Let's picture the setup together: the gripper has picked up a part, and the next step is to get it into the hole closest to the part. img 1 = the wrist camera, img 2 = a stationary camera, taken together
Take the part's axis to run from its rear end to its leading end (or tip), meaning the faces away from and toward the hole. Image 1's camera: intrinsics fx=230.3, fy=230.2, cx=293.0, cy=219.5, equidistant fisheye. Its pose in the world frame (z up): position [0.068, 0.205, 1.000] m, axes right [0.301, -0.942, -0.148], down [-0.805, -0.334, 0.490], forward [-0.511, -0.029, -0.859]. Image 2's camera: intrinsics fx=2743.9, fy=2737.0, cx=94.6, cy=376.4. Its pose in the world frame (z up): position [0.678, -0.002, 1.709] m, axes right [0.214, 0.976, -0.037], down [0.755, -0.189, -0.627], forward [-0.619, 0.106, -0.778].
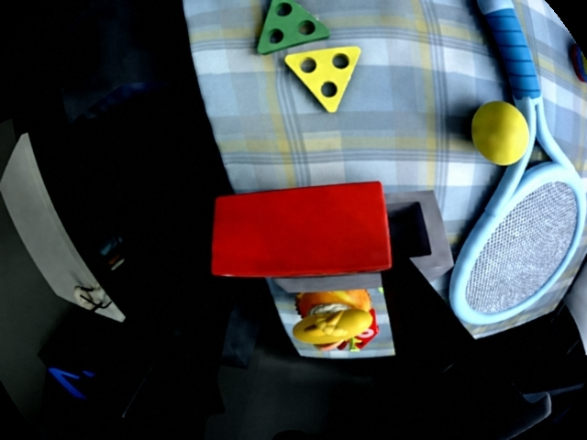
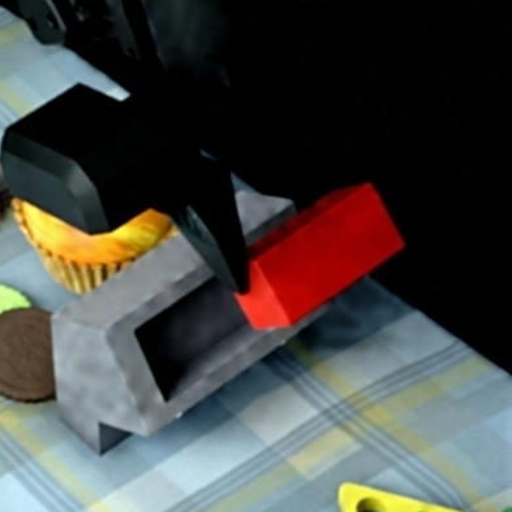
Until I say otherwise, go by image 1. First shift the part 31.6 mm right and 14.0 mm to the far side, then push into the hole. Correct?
No. Swing the part's rear end 13.6° to the far side, pivoting on its leading end. Then make that move, and slide it straight in.
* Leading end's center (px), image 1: (307, 243)
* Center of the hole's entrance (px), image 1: (371, 231)
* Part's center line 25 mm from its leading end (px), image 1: (296, 231)
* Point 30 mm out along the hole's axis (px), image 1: (376, 201)
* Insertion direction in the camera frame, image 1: [0.23, 0.47, 0.85]
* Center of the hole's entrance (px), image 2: (211, 324)
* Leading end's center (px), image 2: (294, 259)
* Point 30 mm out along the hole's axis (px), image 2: (256, 335)
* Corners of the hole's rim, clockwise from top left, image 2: (132, 330), (258, 245), (288, 318), (165, 404)
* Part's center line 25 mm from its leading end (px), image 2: (326, 254)
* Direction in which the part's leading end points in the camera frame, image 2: [-0.40, 0.03, 0.92]
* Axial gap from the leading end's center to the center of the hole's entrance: 23.8 mm
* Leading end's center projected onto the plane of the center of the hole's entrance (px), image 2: (259, 251)
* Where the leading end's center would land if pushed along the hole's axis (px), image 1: (314, 260)
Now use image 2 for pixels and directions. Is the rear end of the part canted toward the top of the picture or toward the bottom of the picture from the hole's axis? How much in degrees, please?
Up, 9.0°
